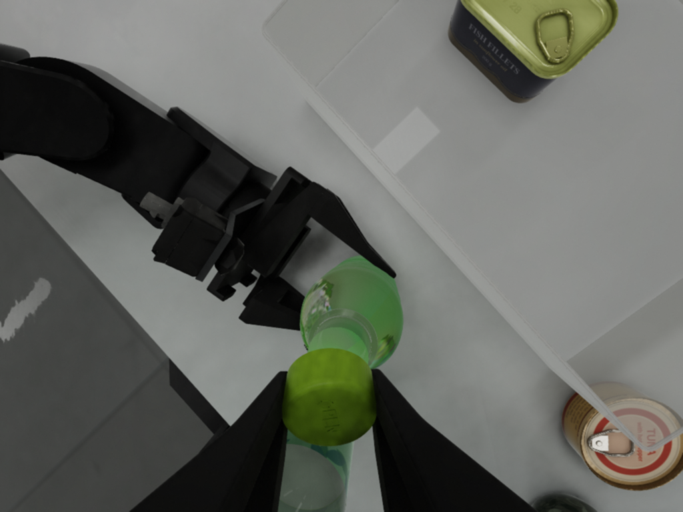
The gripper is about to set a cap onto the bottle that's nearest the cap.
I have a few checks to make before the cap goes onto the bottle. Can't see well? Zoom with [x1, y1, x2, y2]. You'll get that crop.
[270, 270, 440, 440]
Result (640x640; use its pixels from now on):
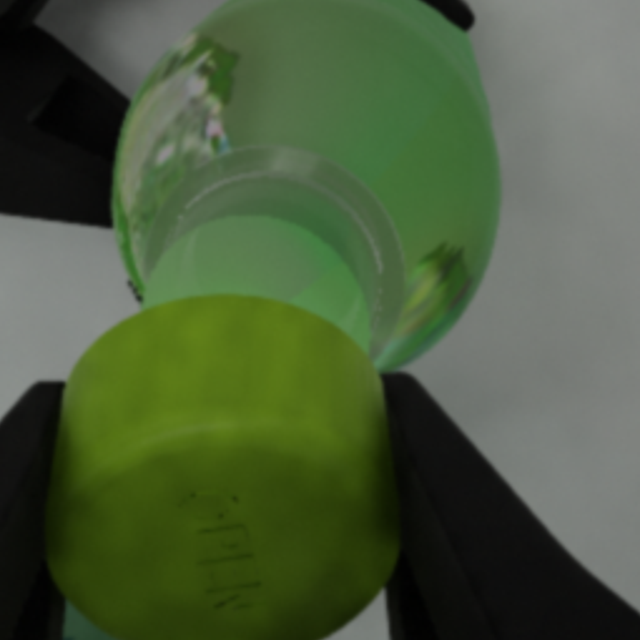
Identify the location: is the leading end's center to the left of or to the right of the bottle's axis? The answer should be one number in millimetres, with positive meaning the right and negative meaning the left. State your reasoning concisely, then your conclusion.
Leading end at [224, 420], bottle at [253, 328]
Gap along the axis ≈ 19.5 mm
Pushed straight on, it lands at [255, 332]
Its miss has a component of 2.4 px to the right
Scale that way ≈ 9.14 px/mm
Offset = 2.4 / 9.14 = 0.3 mm
=> 0.3
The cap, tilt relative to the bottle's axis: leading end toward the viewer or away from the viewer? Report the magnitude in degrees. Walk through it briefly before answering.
Leading end at [224, 420]
10 mm back along its center line: [223, 516]
If it were straight, that would be at [204, 480]
The difference has a component of 31.4 px away from the viewer
At about 11.13 px/mm, that's 31.4 / 11.13 = 2.8 mm
Its back end leans asin(2.8 / 10) = 16° that way, so its leading end points toward the viewer
=> 16° toward
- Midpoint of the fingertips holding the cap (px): [224, 429]
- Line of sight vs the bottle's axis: 25°
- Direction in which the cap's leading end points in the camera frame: [-0.03, -0.42, 0.91]
